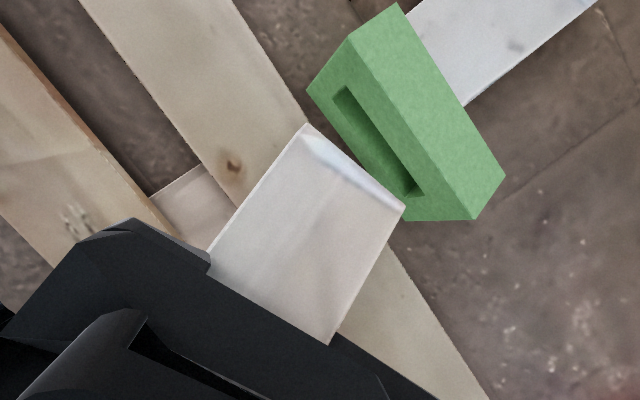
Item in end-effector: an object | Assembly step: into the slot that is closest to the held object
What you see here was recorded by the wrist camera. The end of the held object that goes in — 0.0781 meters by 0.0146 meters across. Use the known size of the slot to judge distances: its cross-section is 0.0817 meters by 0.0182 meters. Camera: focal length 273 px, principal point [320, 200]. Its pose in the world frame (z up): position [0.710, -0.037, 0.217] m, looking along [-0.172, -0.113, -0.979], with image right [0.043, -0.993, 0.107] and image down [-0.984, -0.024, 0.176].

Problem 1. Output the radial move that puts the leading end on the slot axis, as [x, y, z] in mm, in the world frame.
[0.7, -0.6, 2.0]
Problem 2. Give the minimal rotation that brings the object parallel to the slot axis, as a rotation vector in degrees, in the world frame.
[-3, 4, -12]
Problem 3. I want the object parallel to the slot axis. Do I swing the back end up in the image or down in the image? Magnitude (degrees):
Up, 12°
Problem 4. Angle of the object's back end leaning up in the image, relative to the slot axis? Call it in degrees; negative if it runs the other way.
-12
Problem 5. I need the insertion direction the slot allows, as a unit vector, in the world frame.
[0.61, -0.69, -0.39]
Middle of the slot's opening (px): [378, 146]
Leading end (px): [355, 168]
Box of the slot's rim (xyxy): [330, 83, 425, 198]
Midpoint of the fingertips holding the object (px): [265, 304]
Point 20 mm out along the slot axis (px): [357, 166]
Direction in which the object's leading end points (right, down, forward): [0.53, -0.80, 0.29]
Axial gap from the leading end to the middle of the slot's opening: 20.6 mm
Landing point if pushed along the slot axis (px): [376, 147]
